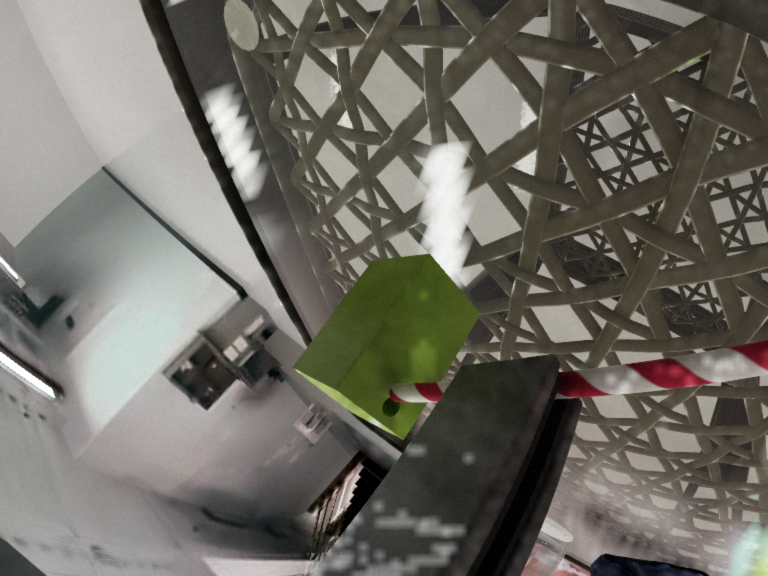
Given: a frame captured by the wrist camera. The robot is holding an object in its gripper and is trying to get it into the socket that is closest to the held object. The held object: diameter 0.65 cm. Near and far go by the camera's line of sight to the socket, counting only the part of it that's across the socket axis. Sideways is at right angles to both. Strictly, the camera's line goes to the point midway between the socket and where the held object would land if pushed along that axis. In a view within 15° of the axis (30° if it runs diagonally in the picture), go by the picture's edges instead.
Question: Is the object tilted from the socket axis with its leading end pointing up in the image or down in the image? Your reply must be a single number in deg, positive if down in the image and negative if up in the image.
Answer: 12.8
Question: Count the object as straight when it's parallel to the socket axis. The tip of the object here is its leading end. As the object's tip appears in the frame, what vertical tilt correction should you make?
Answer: Tip tilted up
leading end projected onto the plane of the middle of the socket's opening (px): (393, 391)
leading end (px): (396, 392)
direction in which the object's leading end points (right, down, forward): [-0.59, 0.21, 0.78]
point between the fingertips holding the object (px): (520, 386)
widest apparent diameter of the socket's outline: 21 px
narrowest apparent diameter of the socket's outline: 16 px
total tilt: 12.9°
